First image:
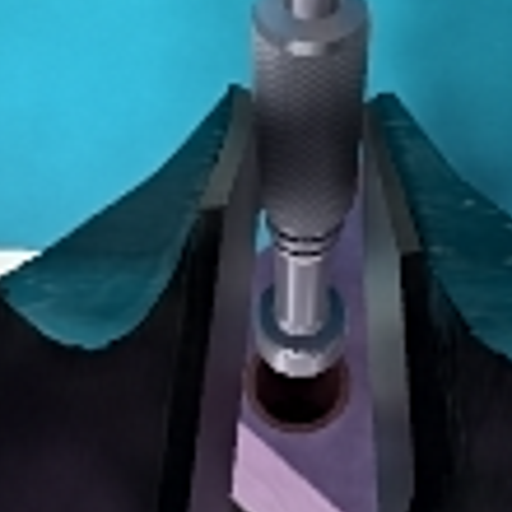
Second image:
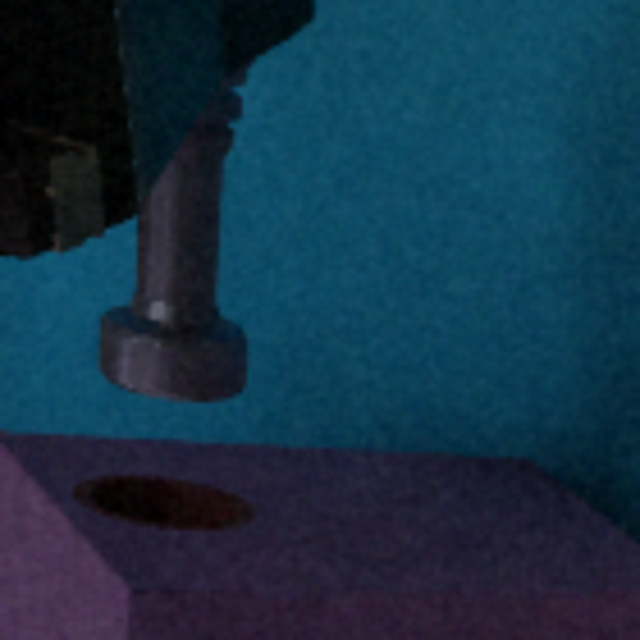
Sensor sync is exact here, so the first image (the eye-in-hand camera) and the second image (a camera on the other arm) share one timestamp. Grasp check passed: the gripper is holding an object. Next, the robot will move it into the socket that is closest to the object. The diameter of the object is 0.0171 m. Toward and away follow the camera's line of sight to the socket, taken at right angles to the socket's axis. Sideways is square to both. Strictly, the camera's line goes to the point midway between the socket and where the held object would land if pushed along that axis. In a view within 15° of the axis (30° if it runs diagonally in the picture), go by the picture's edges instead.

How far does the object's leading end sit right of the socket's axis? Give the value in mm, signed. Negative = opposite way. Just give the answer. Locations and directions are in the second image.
-0.1
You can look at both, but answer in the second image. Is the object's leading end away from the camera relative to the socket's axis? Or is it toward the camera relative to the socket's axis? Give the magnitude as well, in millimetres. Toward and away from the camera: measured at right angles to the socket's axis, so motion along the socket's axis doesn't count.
Toward, 0.2 mm
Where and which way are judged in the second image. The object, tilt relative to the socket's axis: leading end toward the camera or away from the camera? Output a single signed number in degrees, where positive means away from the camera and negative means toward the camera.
1
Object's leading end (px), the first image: (300, 336)
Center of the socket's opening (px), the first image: (297, 382)
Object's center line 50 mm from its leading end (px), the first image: (306, 168)
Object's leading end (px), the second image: (173, 382)
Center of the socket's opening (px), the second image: (165, 502)
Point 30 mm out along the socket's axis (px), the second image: (180, 291)
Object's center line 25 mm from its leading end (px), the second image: (179, 199)
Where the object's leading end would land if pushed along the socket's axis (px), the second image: (164, 503)
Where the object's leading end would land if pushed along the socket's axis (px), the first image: (297, 383)
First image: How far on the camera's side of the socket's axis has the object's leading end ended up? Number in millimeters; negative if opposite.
0.3
